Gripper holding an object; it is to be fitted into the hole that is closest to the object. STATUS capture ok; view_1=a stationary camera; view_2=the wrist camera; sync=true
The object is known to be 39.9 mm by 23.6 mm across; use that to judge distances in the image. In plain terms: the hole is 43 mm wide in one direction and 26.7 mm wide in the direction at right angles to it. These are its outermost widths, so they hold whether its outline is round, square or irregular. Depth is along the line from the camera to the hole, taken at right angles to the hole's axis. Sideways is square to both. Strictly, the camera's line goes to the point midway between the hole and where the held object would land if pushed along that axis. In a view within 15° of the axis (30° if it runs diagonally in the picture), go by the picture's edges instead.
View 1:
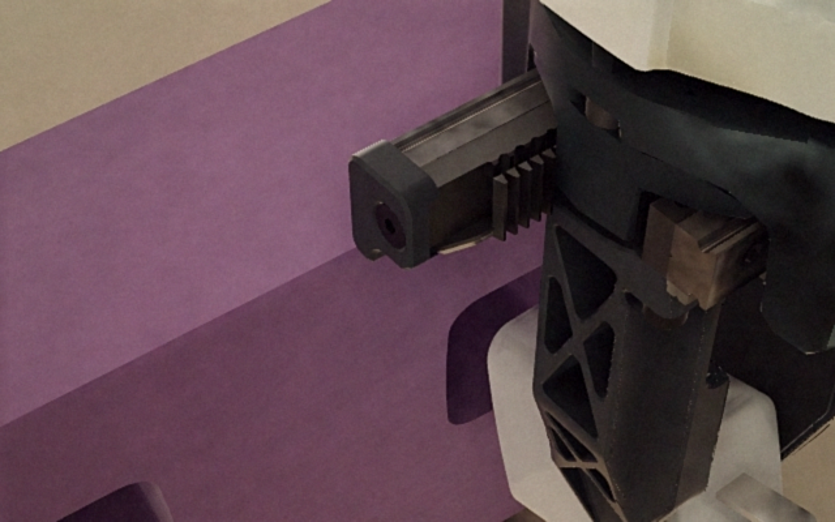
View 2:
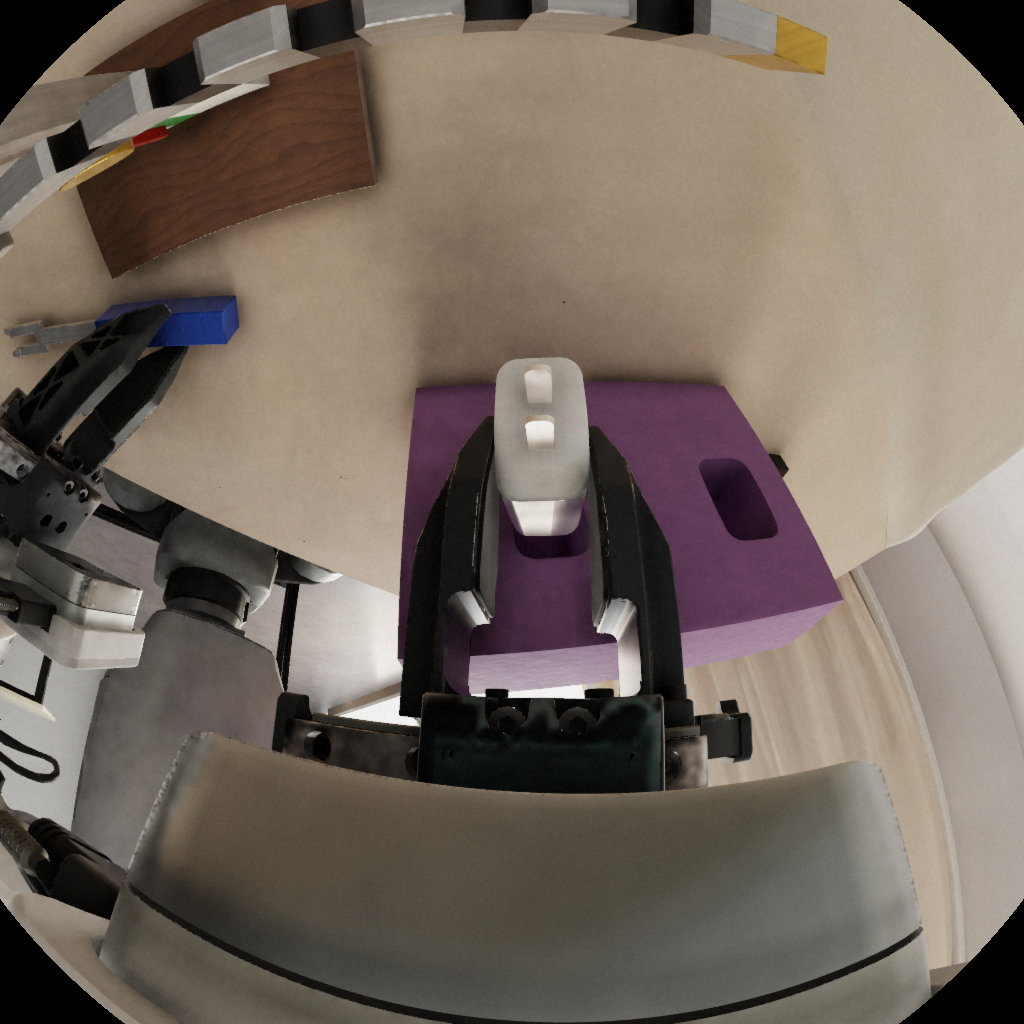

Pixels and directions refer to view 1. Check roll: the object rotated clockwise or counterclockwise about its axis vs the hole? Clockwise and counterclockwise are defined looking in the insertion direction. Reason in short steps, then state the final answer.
Across its leading end, its midline runs from (495, 429) to (595, 365)
Matched to the hole, that would run from (496, 434) to (594, 360)
So it's rolled about 6° clockwise
=> clockwise

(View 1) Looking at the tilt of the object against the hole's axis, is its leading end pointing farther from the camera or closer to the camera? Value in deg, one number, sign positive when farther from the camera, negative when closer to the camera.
20

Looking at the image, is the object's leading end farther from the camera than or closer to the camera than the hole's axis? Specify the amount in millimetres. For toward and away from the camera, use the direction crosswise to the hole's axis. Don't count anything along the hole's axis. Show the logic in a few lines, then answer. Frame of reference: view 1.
View 1: leading end at (546, 396), hole at (509, 345)
View 2: leading end at (544, 479), hole at (547, 506)
Let g be the gap along the axis, d the offset away from view 1's camera, and s the offset to the right in view 1
s ≈ -0.2 mm
In view 1 it looks 11.1 mm out along the axis: 0.91 g + 0.41 d = 11.1
In view 2 it looks -2.1 mm across the axis (right is positive): -0.55 d - 0.83 s = -2.1
Solving: g = 10.3 mm, d = 4.1 mm
=> 4.1 mm farther
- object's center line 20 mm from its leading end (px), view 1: (623, 446)
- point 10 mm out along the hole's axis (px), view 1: (540, 387)
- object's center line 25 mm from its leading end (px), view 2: (542, 452)
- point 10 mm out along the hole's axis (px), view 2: (549, 488)
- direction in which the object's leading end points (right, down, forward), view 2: [0.09, 0.24, 0.97]
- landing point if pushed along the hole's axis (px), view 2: (542, 498)
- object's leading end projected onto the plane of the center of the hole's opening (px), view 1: (514, 353)

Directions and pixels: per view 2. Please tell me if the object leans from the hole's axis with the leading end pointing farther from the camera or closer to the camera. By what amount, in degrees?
25 degrees farther
